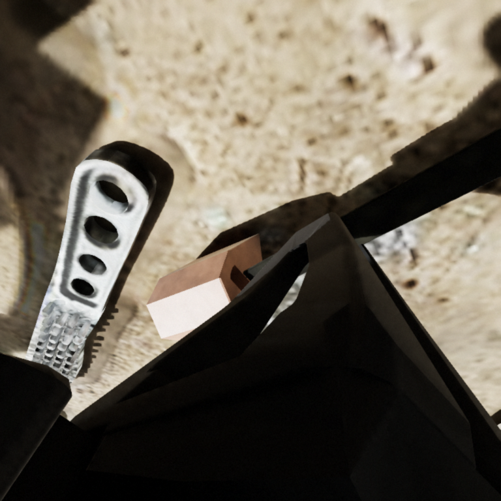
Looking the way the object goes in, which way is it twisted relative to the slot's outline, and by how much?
Clockwise, 6°
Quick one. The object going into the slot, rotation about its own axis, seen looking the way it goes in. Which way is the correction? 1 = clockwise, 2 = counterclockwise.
2
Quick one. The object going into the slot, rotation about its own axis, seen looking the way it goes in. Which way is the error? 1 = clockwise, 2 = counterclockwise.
1
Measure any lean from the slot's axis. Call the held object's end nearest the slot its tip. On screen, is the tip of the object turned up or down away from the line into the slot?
down
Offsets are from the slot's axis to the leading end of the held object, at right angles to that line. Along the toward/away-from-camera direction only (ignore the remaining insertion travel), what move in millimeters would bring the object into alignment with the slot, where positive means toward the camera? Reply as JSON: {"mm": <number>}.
{"mm": -2.1}
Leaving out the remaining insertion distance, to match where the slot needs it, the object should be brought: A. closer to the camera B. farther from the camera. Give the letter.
B
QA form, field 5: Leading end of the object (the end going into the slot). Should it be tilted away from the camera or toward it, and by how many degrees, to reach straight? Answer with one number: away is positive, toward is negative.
-7°
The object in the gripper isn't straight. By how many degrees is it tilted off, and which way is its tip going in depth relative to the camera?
7°, tip away from the camera
